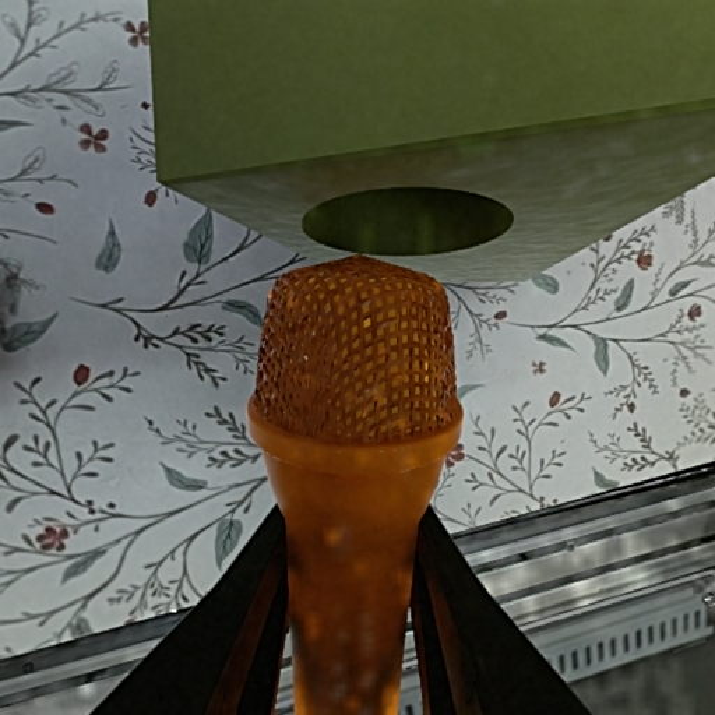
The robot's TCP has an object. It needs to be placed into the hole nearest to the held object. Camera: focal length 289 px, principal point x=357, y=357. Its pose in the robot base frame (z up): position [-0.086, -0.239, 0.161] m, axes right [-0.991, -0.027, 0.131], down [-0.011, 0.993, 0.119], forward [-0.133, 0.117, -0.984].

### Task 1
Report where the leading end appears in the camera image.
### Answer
x=359, y=253

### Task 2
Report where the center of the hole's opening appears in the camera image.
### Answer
x=401, y=233

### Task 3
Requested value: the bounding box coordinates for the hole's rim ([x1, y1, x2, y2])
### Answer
[301, 186, 513, 256]

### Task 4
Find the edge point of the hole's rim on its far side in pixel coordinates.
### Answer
x=395, y=256

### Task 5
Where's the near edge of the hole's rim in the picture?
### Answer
x=413, y=186

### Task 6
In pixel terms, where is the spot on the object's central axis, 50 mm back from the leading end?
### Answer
x=353, y=458

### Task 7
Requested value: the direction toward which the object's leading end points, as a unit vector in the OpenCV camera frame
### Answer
[0.03, -0.97, -0.22]

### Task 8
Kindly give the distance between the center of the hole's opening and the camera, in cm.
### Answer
8.0 cm

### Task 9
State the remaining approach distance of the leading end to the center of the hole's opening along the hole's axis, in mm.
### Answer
8 mm

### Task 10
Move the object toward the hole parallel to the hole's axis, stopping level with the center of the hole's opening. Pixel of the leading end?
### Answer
x=360, y=216

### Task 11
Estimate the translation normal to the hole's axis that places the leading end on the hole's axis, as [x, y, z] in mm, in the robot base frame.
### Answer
[-11.9, 0.0, -9.6]

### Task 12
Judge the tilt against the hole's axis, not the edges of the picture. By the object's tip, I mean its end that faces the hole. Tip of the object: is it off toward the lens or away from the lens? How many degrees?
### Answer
Toward the lens, 6.2°

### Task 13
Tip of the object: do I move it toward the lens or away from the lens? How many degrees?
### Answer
Away from the lens, 6.2°

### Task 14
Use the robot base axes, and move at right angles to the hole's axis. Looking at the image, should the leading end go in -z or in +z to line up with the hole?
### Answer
-z

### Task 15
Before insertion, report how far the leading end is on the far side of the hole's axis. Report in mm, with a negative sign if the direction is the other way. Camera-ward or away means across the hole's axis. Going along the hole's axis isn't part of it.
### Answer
-12

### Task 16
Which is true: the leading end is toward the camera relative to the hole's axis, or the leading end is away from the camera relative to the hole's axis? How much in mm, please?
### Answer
toward, 12 mm

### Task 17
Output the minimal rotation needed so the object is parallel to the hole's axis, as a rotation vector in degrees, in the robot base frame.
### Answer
[6, 0, -1]

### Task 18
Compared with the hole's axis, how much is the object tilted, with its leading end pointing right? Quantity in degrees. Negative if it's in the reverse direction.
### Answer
0.7

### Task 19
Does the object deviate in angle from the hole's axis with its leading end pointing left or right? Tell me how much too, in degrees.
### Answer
right, 0.7°

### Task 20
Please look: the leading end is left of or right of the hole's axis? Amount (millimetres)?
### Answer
left, 10 mm
